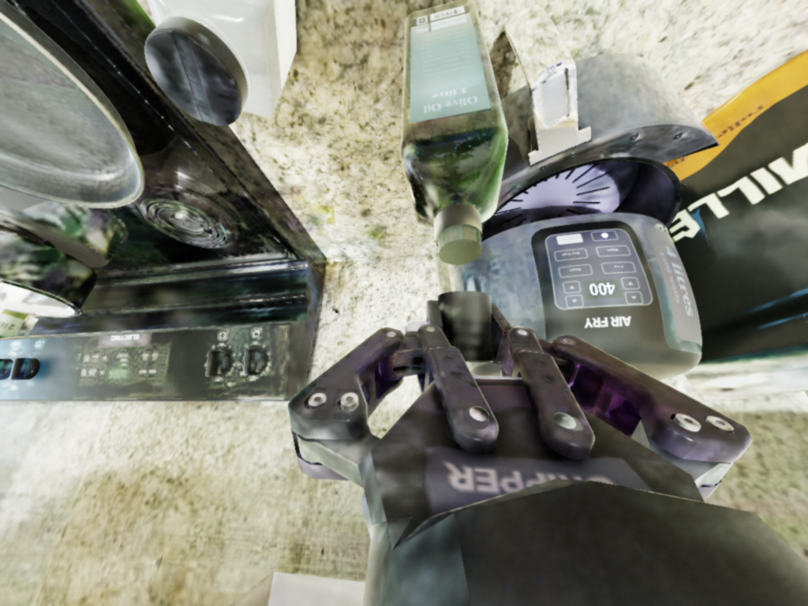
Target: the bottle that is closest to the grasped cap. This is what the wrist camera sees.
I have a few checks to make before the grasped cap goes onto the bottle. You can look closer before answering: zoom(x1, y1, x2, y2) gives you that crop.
zoom(400, 200, 570, 370)
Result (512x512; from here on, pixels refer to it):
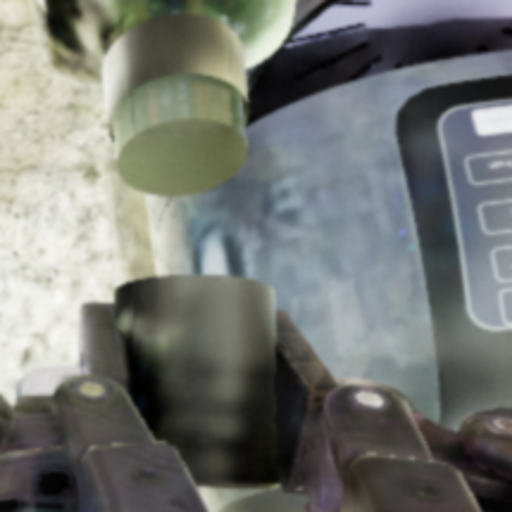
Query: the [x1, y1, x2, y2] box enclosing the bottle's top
[116, 118, 247, 196]
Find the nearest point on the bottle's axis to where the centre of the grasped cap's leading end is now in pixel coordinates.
[193, 291]
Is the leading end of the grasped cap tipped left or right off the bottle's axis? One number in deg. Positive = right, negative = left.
5
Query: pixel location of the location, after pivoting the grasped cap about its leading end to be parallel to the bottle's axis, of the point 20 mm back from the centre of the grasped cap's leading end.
[201, 388]
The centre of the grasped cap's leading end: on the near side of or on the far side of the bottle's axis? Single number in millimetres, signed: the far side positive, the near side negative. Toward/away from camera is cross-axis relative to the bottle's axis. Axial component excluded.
1
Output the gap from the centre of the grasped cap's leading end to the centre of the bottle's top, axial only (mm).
32
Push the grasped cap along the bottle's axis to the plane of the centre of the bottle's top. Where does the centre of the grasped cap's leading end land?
[180, 162]
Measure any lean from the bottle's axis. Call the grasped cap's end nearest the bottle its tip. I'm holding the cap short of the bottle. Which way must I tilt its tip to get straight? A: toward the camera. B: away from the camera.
B
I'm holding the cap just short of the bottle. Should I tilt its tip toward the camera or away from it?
Away from the camera.
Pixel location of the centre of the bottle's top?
[181, 160]
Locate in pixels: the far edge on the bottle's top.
[184, 196]
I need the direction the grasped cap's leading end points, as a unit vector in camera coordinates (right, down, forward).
[0.05, -0.98, 0.20]
